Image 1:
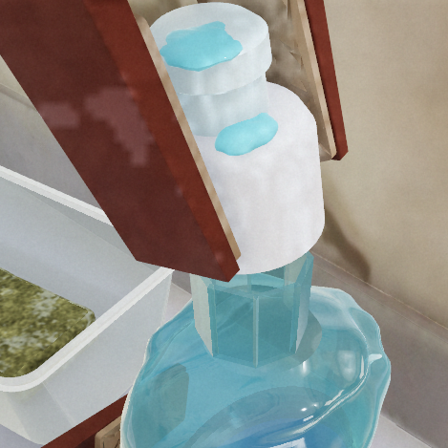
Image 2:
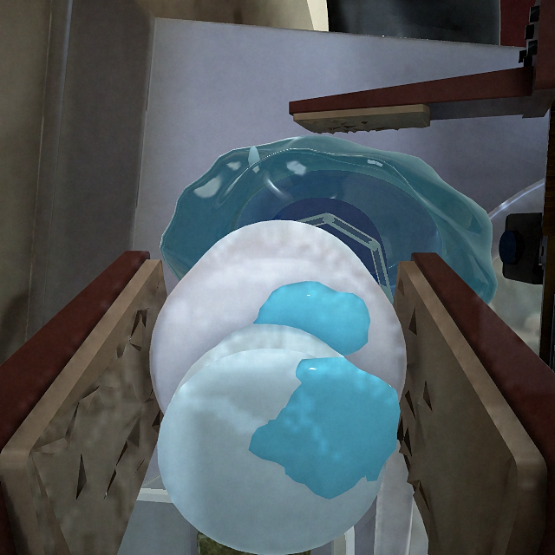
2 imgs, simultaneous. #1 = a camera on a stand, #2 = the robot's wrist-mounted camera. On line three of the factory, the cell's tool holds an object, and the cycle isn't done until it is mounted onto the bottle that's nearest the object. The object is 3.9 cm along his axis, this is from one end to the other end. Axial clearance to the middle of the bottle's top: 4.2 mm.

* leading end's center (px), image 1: [250, 222]
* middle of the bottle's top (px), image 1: [252, 257]
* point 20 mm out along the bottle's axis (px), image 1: [252, 169]
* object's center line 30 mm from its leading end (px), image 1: [220, 77]
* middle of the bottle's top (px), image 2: [314, 291]
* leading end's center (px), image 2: [280, 318]
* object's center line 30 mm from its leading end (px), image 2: [275, 406]
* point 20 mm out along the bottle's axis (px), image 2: [300, 313]
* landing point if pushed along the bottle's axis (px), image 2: [283, 313]
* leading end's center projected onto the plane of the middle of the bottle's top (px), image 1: [250, 238]

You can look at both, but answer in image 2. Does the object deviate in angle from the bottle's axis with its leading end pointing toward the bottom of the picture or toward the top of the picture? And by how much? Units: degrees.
up, 6°

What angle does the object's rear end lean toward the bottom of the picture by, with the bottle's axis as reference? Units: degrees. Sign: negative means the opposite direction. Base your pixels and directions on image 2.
6

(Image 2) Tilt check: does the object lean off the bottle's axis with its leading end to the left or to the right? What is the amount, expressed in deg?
left, 8°

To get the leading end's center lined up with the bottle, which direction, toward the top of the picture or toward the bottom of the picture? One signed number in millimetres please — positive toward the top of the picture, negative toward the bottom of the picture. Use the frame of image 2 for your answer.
3.8

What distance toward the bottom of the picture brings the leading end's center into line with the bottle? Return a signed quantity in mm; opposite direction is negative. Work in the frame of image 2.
-3.8

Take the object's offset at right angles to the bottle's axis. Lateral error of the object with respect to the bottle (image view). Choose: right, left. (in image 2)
Left

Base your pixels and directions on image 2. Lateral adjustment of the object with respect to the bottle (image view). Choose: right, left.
Right
